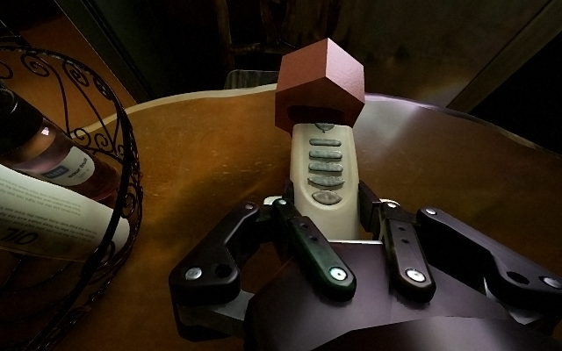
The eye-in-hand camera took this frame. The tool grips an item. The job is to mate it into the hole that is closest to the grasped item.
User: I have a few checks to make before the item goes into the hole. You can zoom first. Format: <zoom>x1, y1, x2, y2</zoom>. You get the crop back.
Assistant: <zoom>250, 90, 440, 280</zoom>
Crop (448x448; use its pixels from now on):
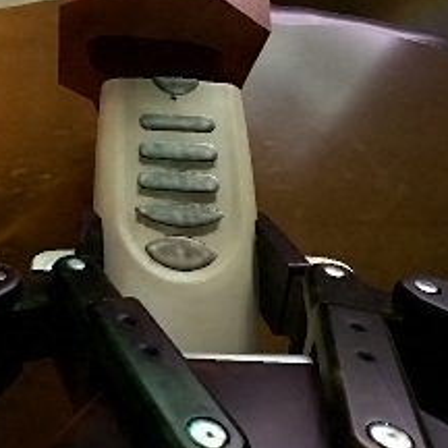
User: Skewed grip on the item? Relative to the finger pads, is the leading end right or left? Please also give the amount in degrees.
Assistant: Right, 1°
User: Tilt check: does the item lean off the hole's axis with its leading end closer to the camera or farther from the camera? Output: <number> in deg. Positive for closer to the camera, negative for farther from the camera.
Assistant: 4
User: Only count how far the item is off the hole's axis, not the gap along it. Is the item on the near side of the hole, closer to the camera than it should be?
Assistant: Yes
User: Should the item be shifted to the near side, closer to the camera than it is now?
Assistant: No
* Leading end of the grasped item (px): (167, 93)
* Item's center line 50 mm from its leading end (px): (172, 225)
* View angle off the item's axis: 56°
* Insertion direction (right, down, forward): [0.13, -0.89, 0.43]
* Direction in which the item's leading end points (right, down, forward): [0.04, -0.92, 0.39]
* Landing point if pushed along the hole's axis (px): (170, 52)
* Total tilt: 6°
